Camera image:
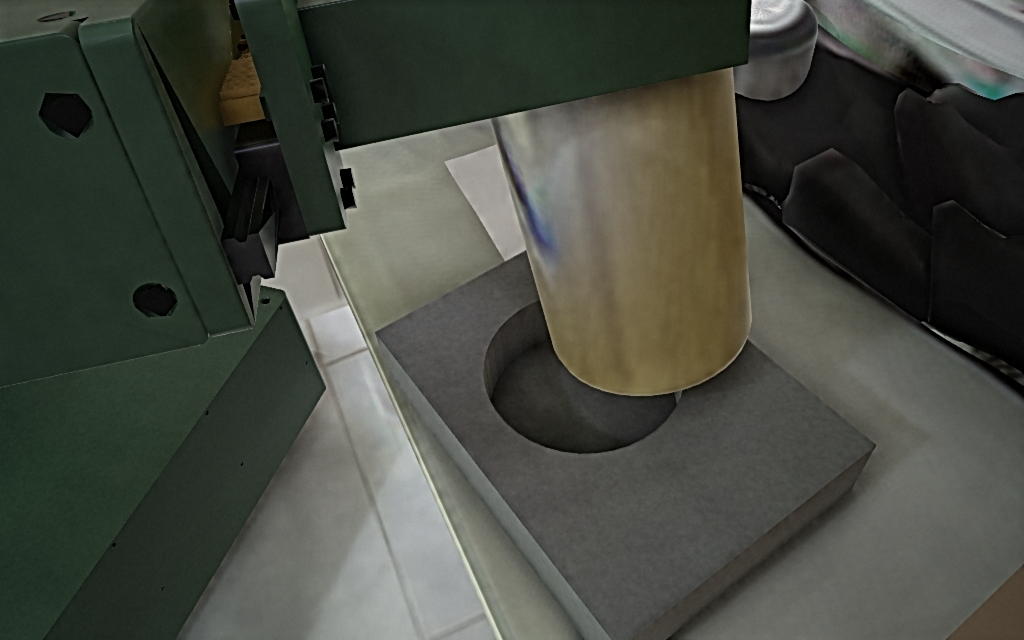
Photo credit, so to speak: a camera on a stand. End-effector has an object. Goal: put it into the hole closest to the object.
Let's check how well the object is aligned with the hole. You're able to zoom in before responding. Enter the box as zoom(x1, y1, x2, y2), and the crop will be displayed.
zoom(280, 0, 870, 590)
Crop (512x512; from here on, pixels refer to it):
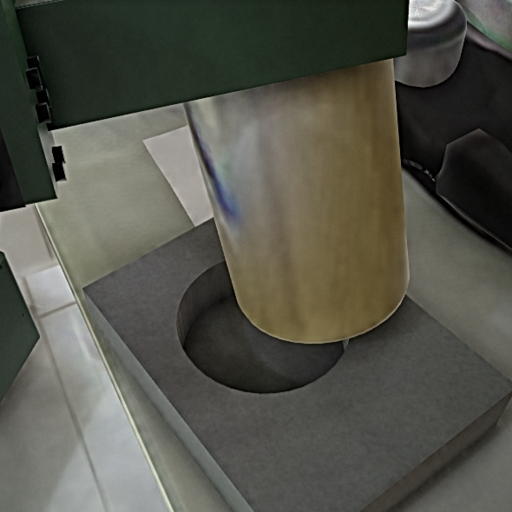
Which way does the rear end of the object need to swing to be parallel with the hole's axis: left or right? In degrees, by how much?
right, 11 deg
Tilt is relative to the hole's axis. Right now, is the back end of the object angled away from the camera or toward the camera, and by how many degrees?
Away from the camera, 10 degrees
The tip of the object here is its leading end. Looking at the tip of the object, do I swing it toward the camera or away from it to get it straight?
Away
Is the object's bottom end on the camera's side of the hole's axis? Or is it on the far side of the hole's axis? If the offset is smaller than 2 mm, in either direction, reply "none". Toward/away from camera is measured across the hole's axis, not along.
far side
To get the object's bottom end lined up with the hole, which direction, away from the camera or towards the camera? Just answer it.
towards
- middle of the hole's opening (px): (262, 317)
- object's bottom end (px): (321, 287)
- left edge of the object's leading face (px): (240, 294)
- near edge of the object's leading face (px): (318, 346)
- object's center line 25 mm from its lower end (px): (311, 226)
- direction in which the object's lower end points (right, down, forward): [0.23, 0.77, 0.60]
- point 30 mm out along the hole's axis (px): (262, 258)
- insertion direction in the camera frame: [0.07, 0.65, 0.76]
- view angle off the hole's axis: 37 deg
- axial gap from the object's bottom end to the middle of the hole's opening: 8.2 mm
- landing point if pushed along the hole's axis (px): (319, 302)
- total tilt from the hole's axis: 15 deg
